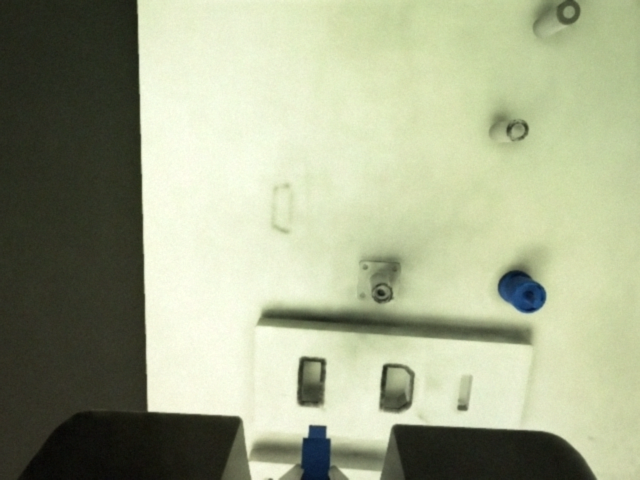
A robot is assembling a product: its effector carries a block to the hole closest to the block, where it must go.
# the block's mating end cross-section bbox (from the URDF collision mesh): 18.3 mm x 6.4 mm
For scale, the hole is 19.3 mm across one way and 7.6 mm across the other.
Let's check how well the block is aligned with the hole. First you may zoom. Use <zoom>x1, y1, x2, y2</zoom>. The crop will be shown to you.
<zoom>250, 270, 460, 480</zoom>
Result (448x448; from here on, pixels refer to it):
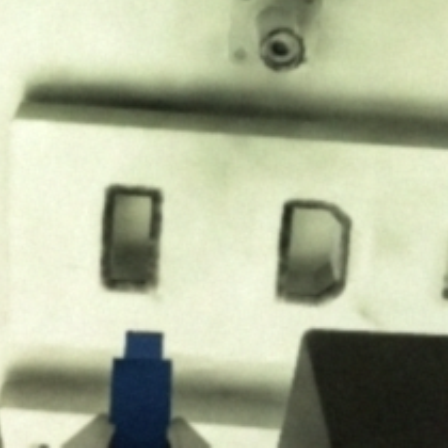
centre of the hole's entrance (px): (130, 239)
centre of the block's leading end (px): (144, 382)
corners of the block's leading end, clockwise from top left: (126, 330), (163, 331), (161, 433), (124, 432)
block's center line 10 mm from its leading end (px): (141, 417)
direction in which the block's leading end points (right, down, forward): [0.03, -0.09, 1.00]
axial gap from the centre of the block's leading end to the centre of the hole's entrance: 29.7 mm
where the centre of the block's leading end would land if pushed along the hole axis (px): (150, 283)
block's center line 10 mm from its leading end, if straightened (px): (141, 424)

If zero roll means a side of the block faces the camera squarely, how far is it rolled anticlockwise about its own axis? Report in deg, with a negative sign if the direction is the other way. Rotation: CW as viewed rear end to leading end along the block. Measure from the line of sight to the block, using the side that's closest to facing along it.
2.5

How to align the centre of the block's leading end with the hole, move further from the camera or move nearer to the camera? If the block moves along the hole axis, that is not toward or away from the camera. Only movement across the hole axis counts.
nearer

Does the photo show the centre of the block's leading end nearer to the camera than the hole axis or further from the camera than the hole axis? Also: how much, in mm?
9.4 mm further

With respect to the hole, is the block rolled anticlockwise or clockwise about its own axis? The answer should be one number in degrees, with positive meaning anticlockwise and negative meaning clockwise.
2.7

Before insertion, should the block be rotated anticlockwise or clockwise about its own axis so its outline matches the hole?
clockwise

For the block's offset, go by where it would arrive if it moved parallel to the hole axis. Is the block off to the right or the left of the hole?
It's off to the right.

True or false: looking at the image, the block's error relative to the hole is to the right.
True

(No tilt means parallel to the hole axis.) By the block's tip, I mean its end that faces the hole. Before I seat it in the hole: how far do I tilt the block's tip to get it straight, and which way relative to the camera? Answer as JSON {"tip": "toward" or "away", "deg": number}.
{"tip": "toward", "deg": 6.9}

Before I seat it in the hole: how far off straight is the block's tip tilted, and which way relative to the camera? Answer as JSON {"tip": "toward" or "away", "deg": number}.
{"tip": "away", "deg": 6.9}
